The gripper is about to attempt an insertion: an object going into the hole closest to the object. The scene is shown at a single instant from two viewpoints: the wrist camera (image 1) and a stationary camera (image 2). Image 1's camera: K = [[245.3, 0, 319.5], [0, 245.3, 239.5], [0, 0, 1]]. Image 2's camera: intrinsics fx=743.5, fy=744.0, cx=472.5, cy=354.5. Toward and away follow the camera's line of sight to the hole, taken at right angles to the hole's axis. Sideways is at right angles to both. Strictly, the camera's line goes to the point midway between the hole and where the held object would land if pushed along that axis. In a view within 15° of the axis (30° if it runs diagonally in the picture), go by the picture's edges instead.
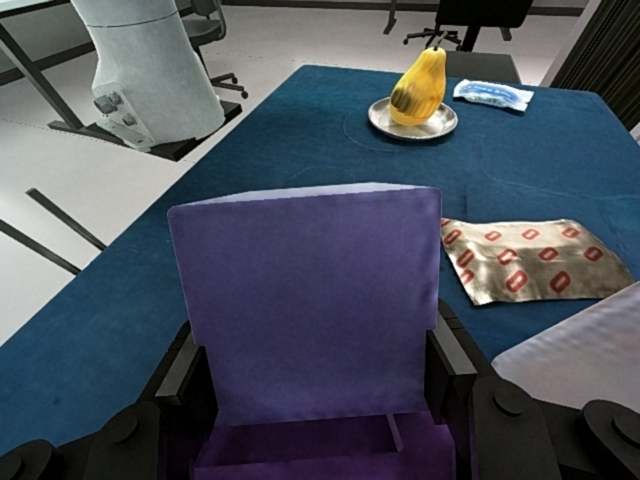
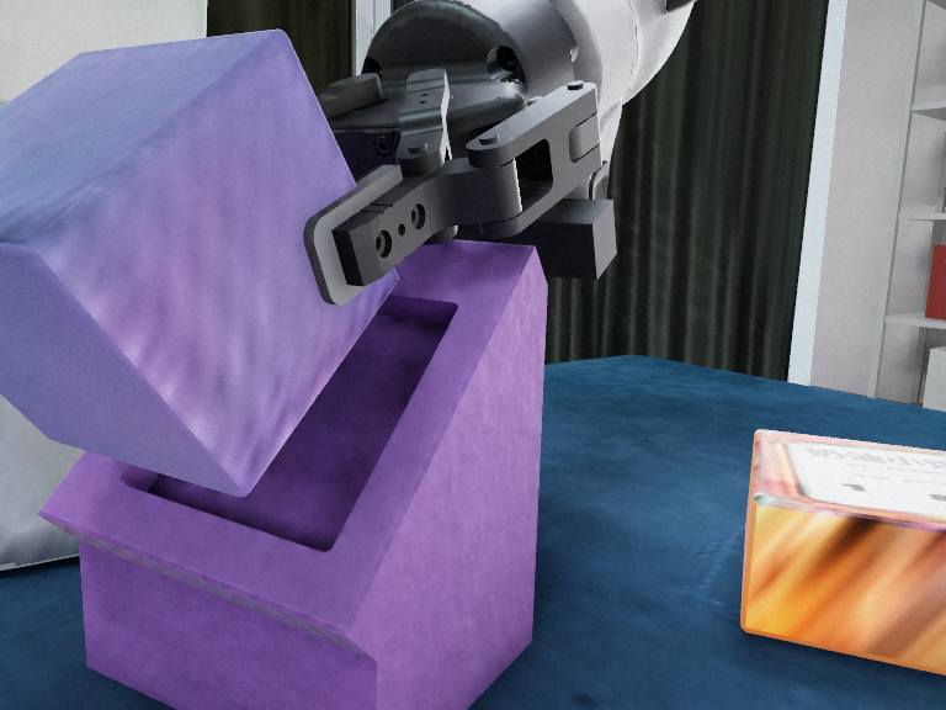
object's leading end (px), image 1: [320, 346]
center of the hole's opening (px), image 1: [298, 375]
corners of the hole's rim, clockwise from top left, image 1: [244, 338], [363, 327], [405, 451], [170, 470]
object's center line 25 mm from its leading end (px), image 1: [316, 296]
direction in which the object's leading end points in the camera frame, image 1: [0.07, 0.97, 0.25]
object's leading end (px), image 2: [231, 360]
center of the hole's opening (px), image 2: [289, 392]
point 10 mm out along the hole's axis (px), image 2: [272, 370]
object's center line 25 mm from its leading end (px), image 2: [180, 290]
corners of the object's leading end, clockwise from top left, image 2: [220, 263], [402, 279], [247, 502], [53, 444]
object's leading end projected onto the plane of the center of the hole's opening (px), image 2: [256, 388]
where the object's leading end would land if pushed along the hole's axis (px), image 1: [323, 372]

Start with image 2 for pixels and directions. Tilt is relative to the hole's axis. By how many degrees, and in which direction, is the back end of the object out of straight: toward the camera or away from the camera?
4°, away from the camera

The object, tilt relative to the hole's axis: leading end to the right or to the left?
left

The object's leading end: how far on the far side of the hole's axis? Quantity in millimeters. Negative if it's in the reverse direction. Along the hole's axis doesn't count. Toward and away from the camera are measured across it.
9.7

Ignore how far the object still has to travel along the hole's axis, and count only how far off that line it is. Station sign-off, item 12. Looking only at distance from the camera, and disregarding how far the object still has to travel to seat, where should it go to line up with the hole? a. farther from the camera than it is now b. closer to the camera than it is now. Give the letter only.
b

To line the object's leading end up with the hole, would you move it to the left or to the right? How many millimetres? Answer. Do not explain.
6.2 mm right

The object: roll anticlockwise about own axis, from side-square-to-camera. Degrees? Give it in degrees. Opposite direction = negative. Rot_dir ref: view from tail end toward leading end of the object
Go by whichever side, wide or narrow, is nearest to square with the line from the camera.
29
